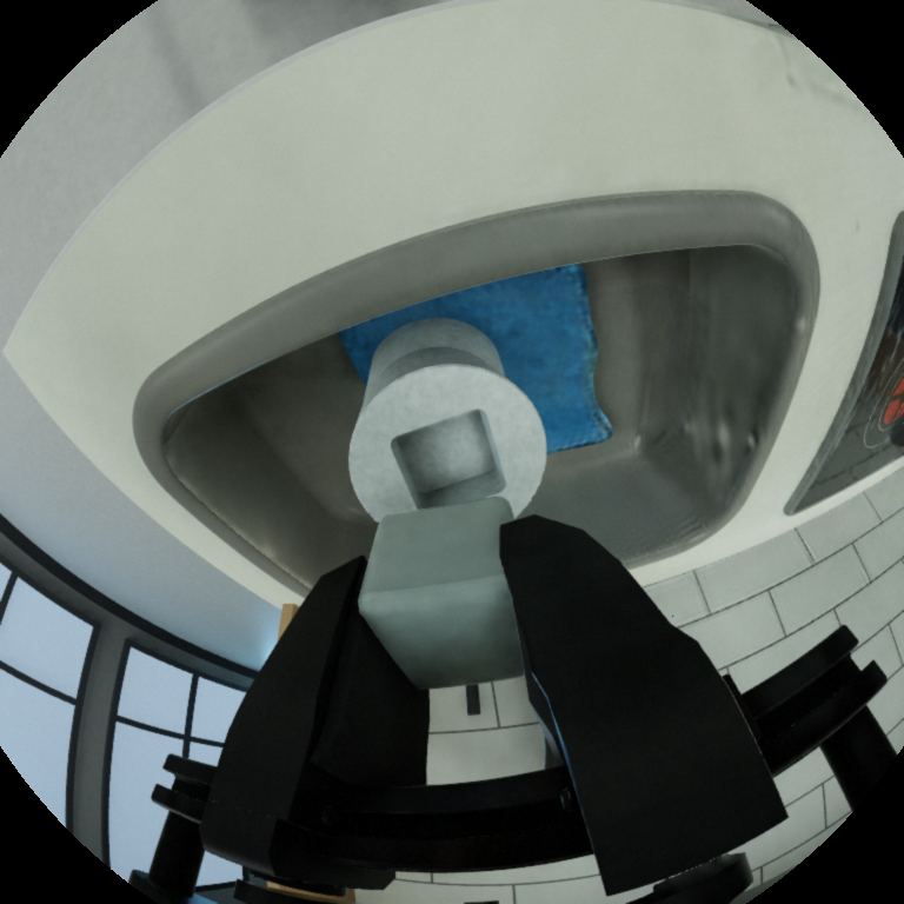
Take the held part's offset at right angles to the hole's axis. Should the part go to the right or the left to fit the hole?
It should go to the right.
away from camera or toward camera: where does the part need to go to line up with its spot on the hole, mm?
toward camera, 1 mm
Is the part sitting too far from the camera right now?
Yes
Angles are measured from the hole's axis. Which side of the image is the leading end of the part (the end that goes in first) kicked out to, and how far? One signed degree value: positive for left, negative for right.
-6°
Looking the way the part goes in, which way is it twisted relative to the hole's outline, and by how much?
Clockwise, 6°
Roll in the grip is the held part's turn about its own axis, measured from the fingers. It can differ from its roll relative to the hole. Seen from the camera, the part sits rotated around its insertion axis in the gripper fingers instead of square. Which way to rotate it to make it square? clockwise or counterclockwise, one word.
counterclockwise
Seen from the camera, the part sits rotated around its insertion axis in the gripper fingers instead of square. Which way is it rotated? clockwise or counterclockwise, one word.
clockwise
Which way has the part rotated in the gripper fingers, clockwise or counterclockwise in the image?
Clockwise
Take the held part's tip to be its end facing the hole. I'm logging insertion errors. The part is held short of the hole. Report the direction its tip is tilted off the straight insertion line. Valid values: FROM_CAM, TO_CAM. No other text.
FROM_CAM
